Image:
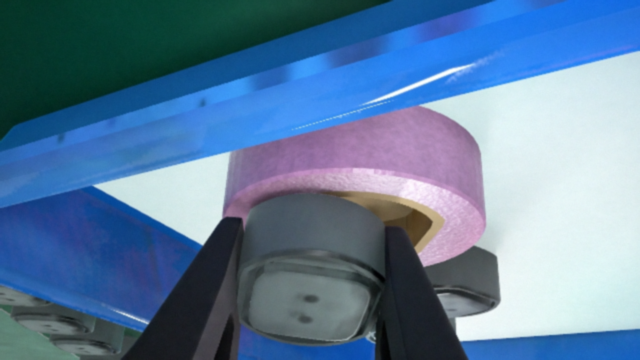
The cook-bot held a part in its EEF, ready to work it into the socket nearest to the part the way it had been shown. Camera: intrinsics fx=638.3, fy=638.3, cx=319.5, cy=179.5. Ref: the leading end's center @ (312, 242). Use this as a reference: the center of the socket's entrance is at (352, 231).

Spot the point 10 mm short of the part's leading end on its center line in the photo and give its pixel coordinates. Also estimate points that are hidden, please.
(309, 289)
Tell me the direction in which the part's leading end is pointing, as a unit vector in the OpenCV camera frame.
[0.05, -0.72, 0.69]
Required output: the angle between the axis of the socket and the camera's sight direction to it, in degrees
68 degrees
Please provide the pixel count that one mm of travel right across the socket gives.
5.3
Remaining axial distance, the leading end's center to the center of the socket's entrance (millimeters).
5 mm
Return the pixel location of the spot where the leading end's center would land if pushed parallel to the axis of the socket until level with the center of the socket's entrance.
(314, 217)
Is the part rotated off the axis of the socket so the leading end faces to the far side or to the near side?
far side
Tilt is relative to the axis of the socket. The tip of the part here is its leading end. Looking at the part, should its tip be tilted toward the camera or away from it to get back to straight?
toward
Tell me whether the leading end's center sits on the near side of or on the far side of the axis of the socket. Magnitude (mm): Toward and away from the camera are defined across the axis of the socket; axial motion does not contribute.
near side, 6 mm
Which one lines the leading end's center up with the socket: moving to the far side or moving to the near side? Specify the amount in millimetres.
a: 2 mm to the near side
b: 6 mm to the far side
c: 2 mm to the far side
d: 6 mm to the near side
b
